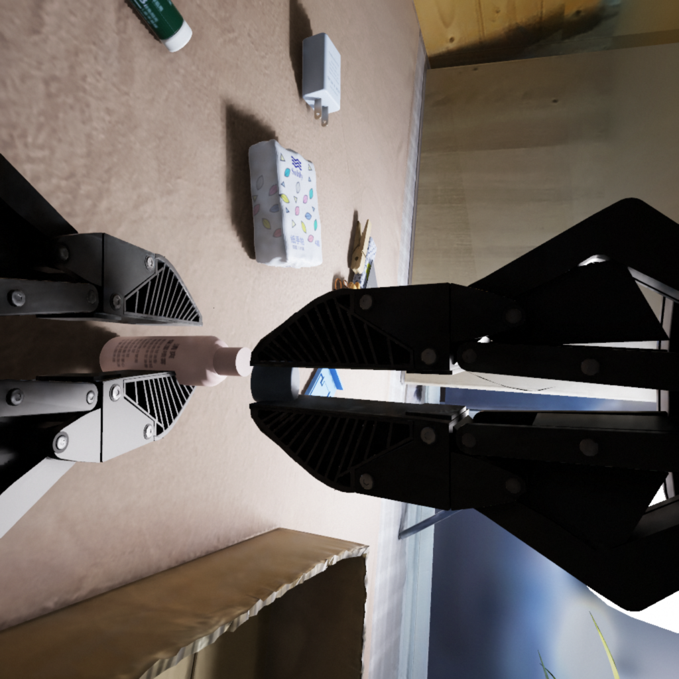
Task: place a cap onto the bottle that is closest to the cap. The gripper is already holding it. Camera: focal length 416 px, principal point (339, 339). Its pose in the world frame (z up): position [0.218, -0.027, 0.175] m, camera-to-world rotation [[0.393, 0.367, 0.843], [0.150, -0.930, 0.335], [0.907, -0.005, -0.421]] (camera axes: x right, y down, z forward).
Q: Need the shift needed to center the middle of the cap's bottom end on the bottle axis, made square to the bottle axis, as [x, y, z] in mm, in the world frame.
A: [1.3, 8.1, 0.0]
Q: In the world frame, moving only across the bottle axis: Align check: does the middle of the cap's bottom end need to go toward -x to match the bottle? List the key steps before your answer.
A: Move toward the bottom of the picture ≈ -7.4 mm, along [0.28, -0.96, 0.00]
Move further from the camera ≈ 3.6 mm, along [0.96, 0.28, 0.00]
x: -7.4 × 0.28 + 3.6 × 0.96 = 1.4 mm
=> no
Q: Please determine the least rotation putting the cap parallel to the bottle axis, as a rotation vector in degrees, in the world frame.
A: [6, -16, 0]
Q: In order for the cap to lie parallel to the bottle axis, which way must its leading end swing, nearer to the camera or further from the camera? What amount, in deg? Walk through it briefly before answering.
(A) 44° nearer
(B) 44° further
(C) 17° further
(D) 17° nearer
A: Leading end at (256, 381)
10 mm back along its center line: (282, 382)
If it were straight, that would be at (279, 382)
The difference has a component of 4.4 px further from the camera
At about 1.49 px/mm, that's 4.4 / 1.49 = 3.0 mm
Its tail end leans asin(3.0 / 10) = 17° that way, so its leading end points nearer to the camera
=> C
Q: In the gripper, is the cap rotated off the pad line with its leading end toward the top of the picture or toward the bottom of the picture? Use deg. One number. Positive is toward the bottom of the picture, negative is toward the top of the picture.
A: 0
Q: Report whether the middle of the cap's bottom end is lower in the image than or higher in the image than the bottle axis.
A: lower
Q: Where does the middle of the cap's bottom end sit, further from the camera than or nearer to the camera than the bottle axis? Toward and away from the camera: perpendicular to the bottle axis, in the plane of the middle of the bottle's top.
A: nearer
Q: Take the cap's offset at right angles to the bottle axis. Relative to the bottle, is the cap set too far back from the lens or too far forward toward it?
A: Too far forward toward the lens, 3.6 mm.
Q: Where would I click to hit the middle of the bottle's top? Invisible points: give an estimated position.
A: (245, 361)
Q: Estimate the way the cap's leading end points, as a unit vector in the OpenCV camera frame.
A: [-0.99, 0.01, 0.13]
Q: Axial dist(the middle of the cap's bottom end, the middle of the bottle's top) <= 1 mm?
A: no
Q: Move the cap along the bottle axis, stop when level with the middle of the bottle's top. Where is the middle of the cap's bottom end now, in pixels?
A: (238, 380)
